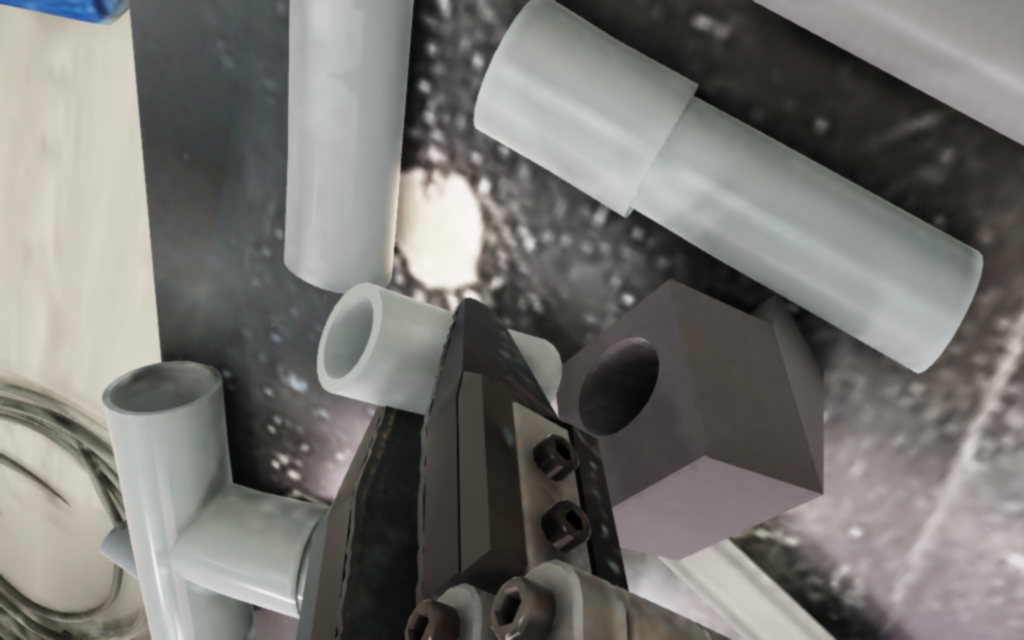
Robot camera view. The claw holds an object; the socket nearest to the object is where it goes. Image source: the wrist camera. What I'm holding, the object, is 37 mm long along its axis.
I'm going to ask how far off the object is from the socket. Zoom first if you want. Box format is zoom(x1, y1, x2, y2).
zoom(230, 90, 780, 640)
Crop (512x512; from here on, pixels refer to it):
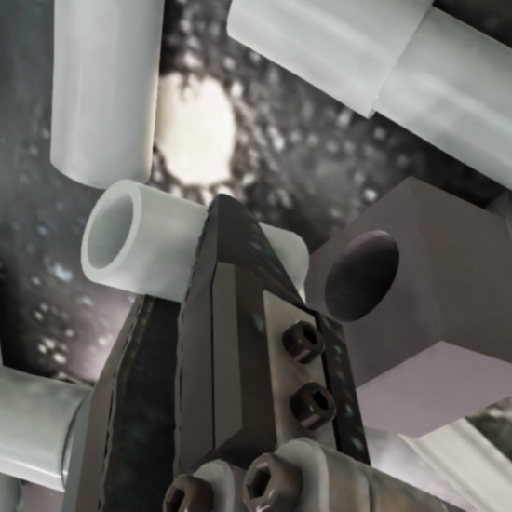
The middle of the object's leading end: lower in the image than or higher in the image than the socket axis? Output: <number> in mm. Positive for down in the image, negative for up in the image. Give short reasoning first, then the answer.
Leading end at [269, 273], socket at [359, 275]
Gap along the axis ≈ 19.3 mm
Pushed straight in, it lands at [345, 298]
Its miss has a component of 26.7 px down in the image
Scale that way ≈ 4.79 px/mm
Offset = 26.7 / 4.79 = 5.6 mm
=> +5.6
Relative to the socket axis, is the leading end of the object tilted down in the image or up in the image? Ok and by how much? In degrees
up, 2 degrees
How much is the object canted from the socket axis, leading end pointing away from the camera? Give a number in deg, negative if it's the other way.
+12
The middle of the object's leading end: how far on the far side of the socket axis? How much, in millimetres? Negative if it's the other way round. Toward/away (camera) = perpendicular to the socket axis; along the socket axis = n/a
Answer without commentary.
+2.4
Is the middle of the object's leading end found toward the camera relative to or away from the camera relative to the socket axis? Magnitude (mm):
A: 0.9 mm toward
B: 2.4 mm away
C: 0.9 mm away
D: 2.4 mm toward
B
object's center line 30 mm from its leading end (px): [144, 238]
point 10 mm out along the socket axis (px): [321, 262]
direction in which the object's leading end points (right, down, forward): [0.72, 0.26, 0.64]
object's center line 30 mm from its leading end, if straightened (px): [131, 228]
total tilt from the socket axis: 12 degrees
